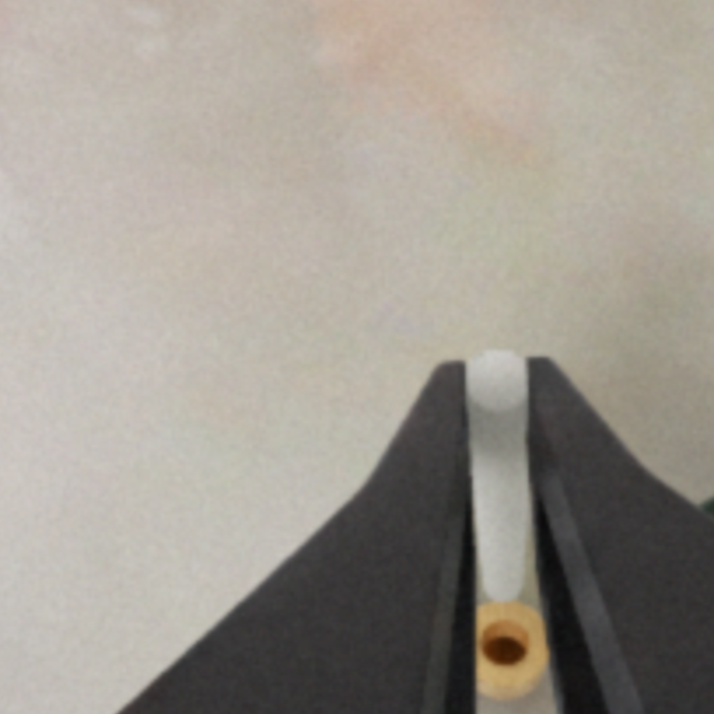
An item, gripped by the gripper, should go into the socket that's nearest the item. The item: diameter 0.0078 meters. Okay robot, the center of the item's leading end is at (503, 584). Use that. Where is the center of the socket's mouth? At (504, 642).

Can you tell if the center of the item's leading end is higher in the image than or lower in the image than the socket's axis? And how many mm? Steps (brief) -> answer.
Leading end at (503, 584), socket at (504, 642)
Gap along the axis ≈ 24.7 mm
Pushed straight in, it lands at (502, 608)
Its miss has a component of 34.5 px up in the image
Scale that way ≈ 4.17 px/mm
Offset = 34.5 / 4.17 = 8.3 mm
Answer: 8.3 mm higher

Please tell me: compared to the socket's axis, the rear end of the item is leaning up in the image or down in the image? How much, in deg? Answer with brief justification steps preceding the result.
Leading end at (503, 584)
50 mm back along its center line: (501, 517)
If it were straight, that would be at (504, 516)
The difference has a component of 0.9 px down in the image
At about 5.86 px/mm, that's 0.9 / 5.86 = 0.2 mm
Its rear end leans asin(0.2 / 50) = 0° that way
Answer: 0 deg
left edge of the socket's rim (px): (479, 642)
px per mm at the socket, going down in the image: 4.2
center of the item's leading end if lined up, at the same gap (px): (505, 623)
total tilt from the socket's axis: 1 deg
